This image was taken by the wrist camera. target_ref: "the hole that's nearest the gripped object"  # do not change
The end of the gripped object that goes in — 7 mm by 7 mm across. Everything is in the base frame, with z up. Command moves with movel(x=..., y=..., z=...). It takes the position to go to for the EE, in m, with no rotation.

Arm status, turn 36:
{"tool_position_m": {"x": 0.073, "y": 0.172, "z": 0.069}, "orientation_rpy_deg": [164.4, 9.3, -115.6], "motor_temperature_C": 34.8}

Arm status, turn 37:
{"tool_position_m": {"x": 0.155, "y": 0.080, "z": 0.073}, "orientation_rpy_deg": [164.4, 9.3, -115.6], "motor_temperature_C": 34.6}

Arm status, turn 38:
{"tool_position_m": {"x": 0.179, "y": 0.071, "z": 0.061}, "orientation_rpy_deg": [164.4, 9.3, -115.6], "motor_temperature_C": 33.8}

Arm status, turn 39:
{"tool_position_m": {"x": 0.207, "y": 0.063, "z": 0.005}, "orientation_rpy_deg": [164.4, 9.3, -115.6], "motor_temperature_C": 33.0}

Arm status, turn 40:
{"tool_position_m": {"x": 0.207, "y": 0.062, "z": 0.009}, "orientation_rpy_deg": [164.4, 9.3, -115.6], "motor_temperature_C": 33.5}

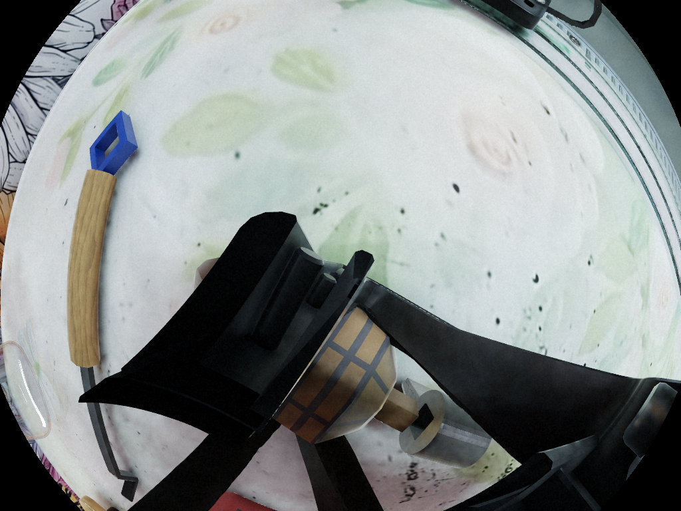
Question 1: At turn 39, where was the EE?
{"x": 0.207, "y": 0.063, "z": 0.005}

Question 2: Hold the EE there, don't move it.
movel(x=0.207, y=0.062, z=0.009)
